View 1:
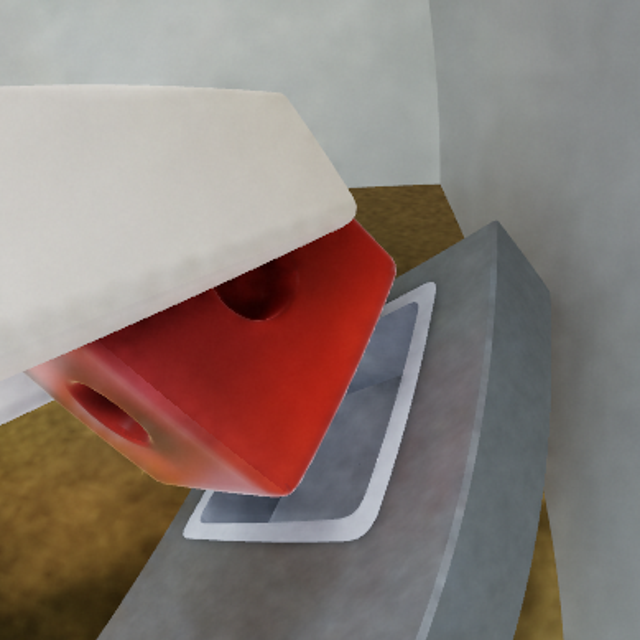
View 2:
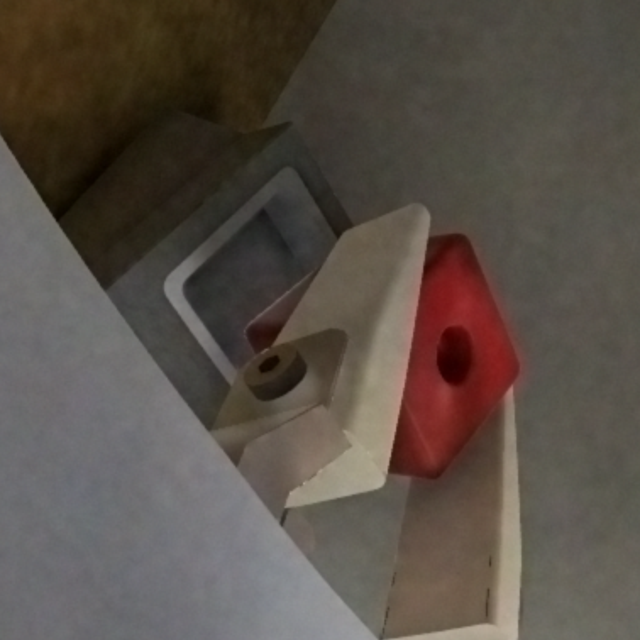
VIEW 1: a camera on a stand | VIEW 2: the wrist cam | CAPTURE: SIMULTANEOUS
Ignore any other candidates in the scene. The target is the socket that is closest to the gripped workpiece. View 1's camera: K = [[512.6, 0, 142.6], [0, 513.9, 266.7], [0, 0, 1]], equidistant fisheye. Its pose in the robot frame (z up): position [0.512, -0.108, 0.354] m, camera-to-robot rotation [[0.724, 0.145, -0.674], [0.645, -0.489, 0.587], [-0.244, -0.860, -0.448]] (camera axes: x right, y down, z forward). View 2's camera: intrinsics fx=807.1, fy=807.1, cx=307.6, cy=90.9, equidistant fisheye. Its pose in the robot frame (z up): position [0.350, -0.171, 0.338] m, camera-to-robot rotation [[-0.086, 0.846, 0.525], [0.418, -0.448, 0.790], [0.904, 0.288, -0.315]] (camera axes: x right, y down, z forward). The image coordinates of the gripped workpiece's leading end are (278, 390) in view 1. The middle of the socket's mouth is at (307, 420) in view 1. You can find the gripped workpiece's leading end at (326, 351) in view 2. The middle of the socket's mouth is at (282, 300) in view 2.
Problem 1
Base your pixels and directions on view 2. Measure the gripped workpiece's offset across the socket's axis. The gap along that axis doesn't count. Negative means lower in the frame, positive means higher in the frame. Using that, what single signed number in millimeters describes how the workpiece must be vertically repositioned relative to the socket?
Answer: +11.1 mm

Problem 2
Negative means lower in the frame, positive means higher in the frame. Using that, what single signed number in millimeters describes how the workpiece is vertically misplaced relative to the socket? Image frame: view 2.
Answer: -11.1 mm

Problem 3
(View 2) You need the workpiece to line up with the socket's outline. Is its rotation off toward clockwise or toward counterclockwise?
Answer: It's off toward clockwise.

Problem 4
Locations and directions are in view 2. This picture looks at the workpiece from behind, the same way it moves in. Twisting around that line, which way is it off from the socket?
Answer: Clockwise.

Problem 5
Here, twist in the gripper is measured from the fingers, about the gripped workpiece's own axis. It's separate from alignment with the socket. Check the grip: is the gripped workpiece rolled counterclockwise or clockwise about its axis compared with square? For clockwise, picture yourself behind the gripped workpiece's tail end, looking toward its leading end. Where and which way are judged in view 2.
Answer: clockwise
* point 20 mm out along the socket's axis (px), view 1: (220, 346)
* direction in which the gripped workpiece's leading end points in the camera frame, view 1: [0.75, 0.66, 0.05]
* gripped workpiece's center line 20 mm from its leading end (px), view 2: (397, 353)
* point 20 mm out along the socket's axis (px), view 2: (345, 298)
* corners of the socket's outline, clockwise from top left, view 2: (177, 287), (289, 180), (368, 309), (275, 423)
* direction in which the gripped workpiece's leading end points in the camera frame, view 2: [-0.67, 0.21, 0.71]
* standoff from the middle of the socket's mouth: 12.5 mm
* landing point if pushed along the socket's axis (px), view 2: (288, 350)
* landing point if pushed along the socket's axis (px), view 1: (336, 440)
